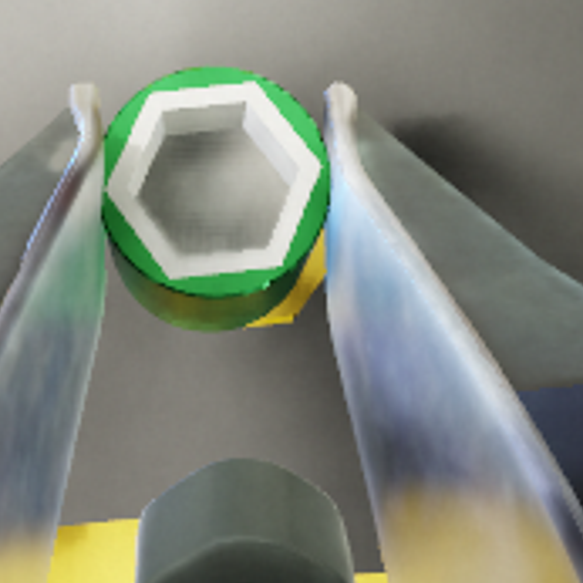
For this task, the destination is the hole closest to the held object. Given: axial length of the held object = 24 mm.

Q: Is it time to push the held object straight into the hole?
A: No. Tilt the held object's rear end 15° to the left and 16° toward the bottom of the picture, pivoting on its leading end. Then slide it straight in.
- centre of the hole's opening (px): (232, 220)
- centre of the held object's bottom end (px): (209, 230)
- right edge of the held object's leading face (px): (309, 237)
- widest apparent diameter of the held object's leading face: 201 px
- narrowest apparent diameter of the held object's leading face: 198 px
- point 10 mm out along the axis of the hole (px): (211, 227)
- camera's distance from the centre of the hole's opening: 15.2 cm
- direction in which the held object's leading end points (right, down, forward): [0.00, 0.37, 0.93]
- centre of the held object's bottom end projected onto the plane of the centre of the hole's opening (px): (226, 224)
